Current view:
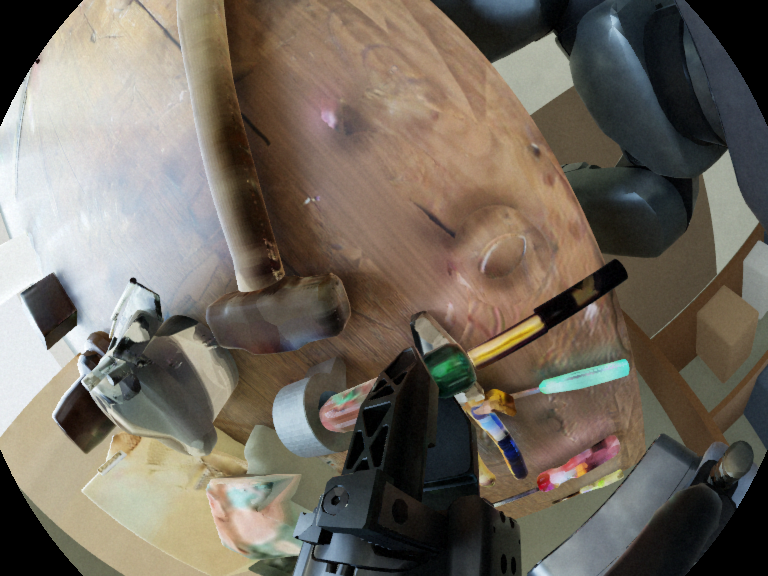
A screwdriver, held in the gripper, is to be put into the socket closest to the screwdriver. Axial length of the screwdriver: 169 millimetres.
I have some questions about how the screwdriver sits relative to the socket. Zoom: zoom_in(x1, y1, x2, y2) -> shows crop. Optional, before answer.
zoom_in(270, 370, 380, 480)
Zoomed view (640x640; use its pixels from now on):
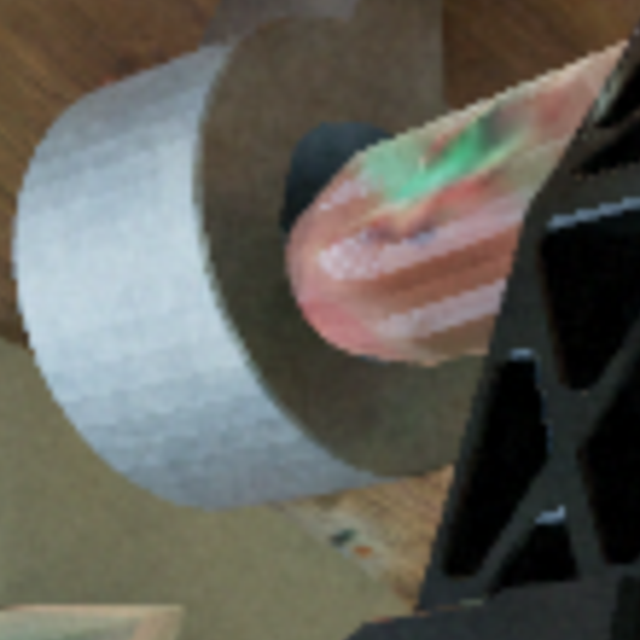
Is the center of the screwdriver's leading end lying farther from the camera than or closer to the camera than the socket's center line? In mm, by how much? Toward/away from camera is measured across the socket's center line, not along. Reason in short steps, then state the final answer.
Leading end at x=338, y=281, socket at x=374, y=240
Gap along the axis ≈ 4.2 mm
Pushed straight in, it lands at x=306, y=290
Its miss has a component of 79.5 px closer to the camera
Scale that way ≈ 6.18 px/mm
Offset = 79.5 / 6.18 = 12.9 mm
So: 12.9 mm closer
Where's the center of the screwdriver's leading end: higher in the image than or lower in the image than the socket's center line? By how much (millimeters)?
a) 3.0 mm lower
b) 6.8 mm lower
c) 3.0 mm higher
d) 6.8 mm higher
a
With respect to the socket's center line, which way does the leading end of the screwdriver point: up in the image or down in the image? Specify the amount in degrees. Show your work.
Leading end at x=338, y=281
20 mm back along its center line: x=503, y=221
If it were straight, that would be at x=503, y=234
The difference has a component of 11.4 px up in the image
At about 10.87 px/mm, that's 11.4 / 10.87 = 1.0 mm
Its rear end leans asin(1.0 / 20) = 3° that way, so its leading end points down in the image
So: 3° down
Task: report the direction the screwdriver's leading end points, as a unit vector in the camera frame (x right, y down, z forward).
[-0.83, 0.48, 0.27]
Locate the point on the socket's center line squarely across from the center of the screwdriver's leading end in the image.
x=404, y=231
